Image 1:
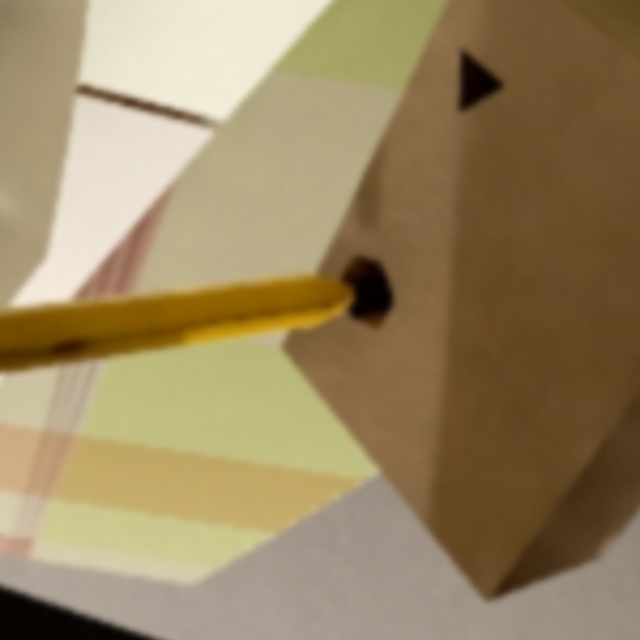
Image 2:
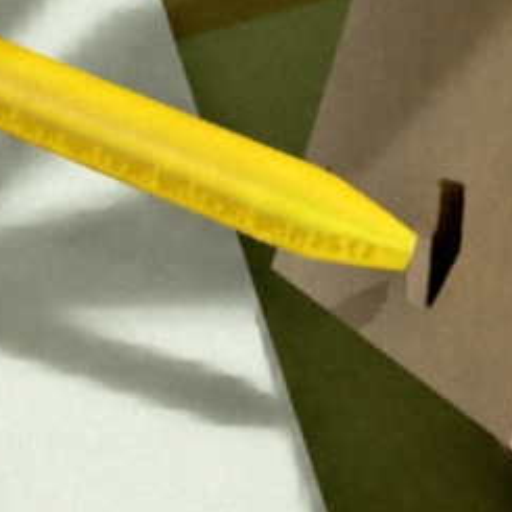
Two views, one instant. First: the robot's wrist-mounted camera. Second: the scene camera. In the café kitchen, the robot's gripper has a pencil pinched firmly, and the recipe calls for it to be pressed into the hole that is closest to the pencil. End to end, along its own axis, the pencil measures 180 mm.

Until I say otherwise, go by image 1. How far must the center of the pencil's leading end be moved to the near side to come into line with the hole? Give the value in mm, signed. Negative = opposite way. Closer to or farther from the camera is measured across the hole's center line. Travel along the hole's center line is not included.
2.0
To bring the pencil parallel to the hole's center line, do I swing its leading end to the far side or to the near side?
Near side
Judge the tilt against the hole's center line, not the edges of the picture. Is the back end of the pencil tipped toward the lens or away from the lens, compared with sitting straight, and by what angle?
Toward the lens, 8°
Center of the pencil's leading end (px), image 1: (347, 293)
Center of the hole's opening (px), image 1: (366, 291)
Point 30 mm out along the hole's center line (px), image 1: (206, 321)
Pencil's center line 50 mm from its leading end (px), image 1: (91, 328)
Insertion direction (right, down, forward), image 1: [0.84, -0.10, 0.53]
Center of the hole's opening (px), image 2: (434, 242)
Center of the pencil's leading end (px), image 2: (412, 254)
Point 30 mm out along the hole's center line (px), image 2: (78, 124)
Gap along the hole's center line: 1.9 mm
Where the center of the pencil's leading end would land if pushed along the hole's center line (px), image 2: (435, 261)
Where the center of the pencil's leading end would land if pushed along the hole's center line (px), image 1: (357, 291)
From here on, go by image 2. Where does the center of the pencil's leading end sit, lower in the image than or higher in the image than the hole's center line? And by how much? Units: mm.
Lower, 1.4 mm
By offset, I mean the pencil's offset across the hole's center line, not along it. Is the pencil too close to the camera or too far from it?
Too close
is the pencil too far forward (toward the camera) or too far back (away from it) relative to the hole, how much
too far forward, 1.4 mm
